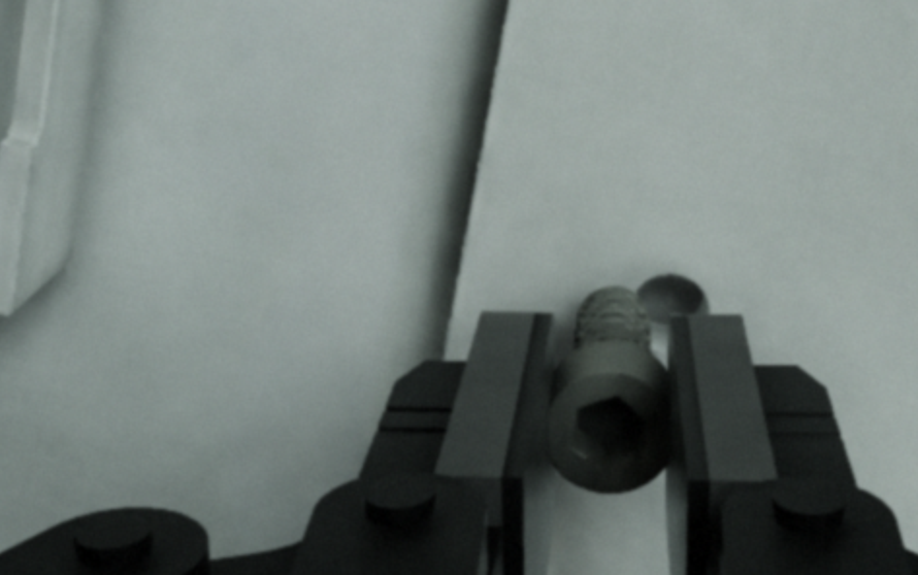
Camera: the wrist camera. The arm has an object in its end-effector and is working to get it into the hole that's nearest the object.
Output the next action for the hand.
Swing the object's rear end 3° nearer to the camera, pivoting on its leading end. Move the object 6.0 mm to the right and 0.6 mm further from the camera. Then slide it straight in.
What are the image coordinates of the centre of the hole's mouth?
(668, 313)
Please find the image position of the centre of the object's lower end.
(613, 320)
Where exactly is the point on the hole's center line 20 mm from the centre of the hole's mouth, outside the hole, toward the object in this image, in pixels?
(675, 379)
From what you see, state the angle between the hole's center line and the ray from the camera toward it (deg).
18°
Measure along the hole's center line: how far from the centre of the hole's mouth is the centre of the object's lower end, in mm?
3.2 mm
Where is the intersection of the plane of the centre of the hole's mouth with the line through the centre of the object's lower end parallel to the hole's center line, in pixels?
(613, 311)
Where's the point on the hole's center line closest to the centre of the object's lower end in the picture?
(669, 323)
